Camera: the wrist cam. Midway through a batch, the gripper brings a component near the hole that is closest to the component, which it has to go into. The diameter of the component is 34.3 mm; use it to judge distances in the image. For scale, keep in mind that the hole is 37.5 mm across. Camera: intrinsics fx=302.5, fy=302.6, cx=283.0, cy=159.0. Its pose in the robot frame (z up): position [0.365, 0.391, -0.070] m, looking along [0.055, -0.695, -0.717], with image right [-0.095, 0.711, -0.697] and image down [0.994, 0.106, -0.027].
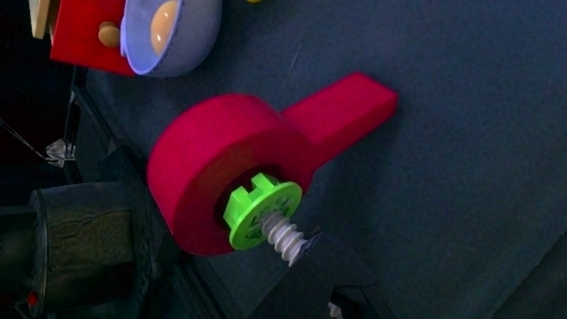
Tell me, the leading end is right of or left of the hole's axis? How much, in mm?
0.6 mm left
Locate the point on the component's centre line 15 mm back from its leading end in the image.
[273, 222]
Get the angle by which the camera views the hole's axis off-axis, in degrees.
56
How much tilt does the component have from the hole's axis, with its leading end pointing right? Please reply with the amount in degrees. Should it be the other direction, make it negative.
-3
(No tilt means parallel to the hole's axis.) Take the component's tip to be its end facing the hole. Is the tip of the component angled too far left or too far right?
Too far left
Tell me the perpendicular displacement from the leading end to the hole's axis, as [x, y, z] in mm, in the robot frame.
[3.8, -2.1, -6.2]
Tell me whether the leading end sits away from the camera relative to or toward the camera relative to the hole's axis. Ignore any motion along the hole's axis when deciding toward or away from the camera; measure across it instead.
Toward
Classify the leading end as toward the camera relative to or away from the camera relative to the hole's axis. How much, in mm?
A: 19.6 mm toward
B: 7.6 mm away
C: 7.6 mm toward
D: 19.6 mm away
C
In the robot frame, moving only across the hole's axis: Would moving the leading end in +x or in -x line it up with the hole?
+x
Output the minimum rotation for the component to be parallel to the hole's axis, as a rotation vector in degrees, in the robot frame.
[7, -4, 3]
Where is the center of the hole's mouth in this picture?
[253, 198]
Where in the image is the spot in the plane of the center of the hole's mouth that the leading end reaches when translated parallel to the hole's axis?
[246, 191]
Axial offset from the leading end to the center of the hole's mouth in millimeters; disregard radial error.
3.2 mm
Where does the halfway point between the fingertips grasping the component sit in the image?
[316, 253]
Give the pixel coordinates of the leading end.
[250, 196]
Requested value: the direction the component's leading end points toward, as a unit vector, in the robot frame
[-0.53, -0.84, 0.13]
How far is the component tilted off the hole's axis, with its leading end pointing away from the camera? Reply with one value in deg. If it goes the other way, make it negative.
-8
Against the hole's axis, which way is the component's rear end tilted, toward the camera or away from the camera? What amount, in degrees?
8° away
